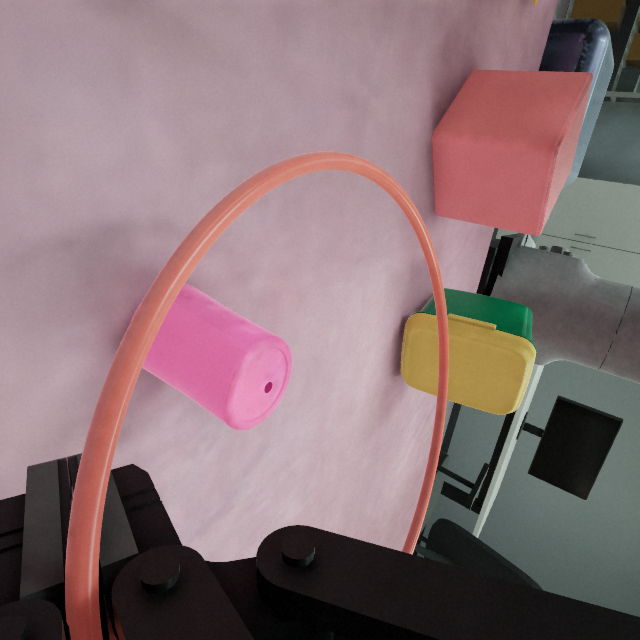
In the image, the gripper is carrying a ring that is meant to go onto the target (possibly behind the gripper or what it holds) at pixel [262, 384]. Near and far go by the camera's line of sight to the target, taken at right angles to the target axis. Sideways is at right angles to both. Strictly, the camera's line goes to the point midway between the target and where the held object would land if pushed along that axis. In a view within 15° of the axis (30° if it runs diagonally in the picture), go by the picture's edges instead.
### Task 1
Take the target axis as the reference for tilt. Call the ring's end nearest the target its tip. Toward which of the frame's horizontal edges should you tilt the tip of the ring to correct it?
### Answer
Toward the top edge
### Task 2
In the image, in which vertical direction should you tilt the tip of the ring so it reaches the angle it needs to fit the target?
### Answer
Up
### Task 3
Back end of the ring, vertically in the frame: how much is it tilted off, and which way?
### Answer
11°, up
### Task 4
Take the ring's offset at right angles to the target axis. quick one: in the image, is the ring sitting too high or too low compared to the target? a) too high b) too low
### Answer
b
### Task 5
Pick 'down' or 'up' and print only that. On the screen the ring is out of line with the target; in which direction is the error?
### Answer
down
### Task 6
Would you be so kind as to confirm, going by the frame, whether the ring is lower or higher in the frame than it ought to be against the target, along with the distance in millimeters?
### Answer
Lower, 2 mm
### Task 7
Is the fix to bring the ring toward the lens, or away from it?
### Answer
Toward the lens, 12 mm.
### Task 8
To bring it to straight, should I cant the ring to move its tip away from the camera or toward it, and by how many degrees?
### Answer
Tip toward the camera, 9°
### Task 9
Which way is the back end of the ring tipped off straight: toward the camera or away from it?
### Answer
The back end is tipped toward the camera.
